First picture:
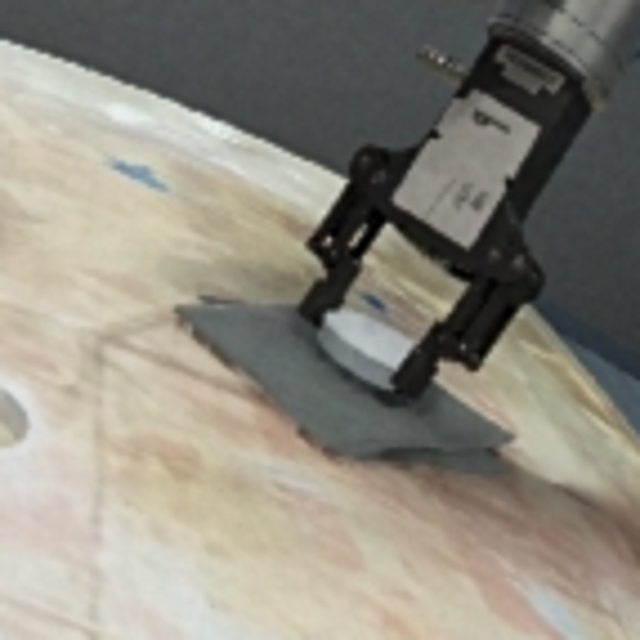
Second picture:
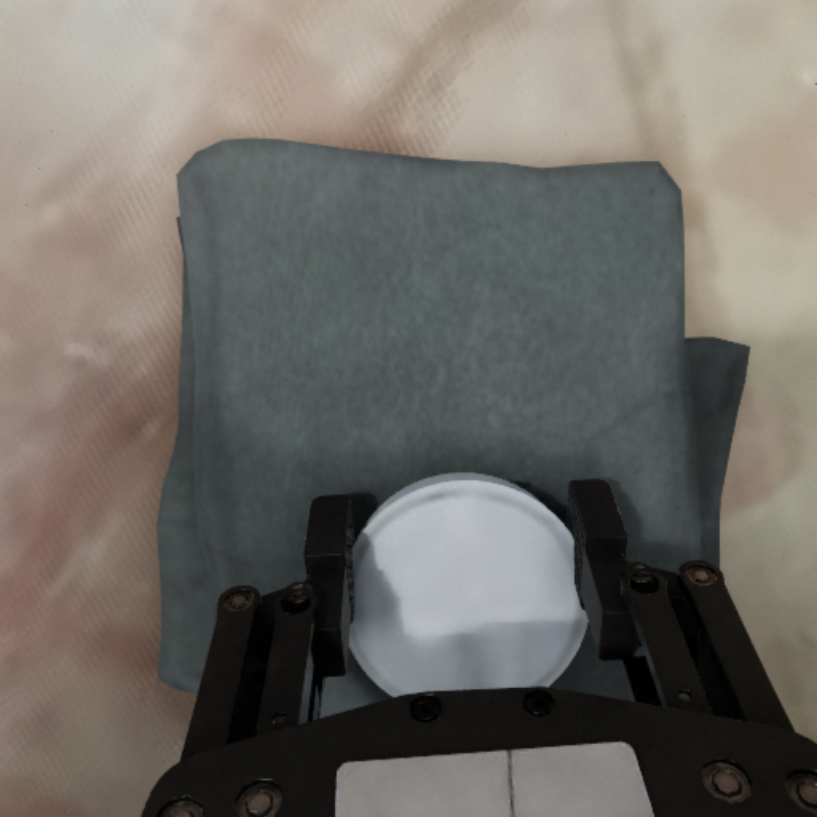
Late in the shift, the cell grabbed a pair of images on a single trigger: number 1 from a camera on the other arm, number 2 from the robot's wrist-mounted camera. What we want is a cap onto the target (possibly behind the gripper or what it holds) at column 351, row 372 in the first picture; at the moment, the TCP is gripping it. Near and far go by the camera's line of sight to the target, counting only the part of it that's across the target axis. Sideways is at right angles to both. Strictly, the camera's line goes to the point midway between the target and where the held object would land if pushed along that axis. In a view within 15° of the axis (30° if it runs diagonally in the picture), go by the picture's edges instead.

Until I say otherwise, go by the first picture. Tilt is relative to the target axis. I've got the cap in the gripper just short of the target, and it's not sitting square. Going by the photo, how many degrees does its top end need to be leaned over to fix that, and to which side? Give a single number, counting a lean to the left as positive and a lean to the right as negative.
-2°

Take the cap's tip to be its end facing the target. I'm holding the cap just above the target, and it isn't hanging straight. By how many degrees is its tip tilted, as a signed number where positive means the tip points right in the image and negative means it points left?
2°

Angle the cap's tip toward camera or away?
toward

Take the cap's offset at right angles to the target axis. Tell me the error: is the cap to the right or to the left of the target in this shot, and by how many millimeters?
To the right, 5.3 millimeters

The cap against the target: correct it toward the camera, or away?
toward the camera
